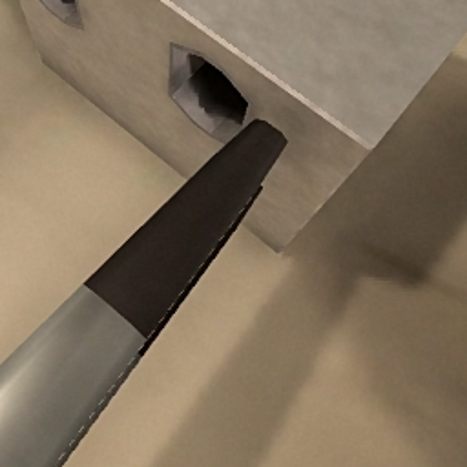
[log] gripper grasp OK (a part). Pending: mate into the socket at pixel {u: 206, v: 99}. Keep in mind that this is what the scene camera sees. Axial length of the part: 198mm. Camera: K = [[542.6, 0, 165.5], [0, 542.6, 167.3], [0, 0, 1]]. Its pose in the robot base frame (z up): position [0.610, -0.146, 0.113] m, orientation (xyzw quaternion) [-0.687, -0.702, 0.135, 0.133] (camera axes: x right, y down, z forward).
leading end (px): x=258, y=157
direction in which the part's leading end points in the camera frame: [0.63, -0.66, 0.41]
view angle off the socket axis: 66 degrees
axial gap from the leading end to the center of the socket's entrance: 4.0 mm
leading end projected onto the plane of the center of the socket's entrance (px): x=276, y=137

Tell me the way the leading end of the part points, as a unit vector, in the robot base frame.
[-0.78, 0.62, -0.14]

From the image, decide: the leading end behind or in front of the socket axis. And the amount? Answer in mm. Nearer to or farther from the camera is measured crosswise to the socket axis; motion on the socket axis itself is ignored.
6.4 mm in front

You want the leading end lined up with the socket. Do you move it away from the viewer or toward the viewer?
away

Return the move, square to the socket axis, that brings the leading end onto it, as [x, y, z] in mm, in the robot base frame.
[-8.0, -9.5, -3.8]

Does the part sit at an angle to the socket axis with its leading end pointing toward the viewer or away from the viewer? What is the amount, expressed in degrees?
8 degrees away

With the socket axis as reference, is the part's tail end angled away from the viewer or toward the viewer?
toward
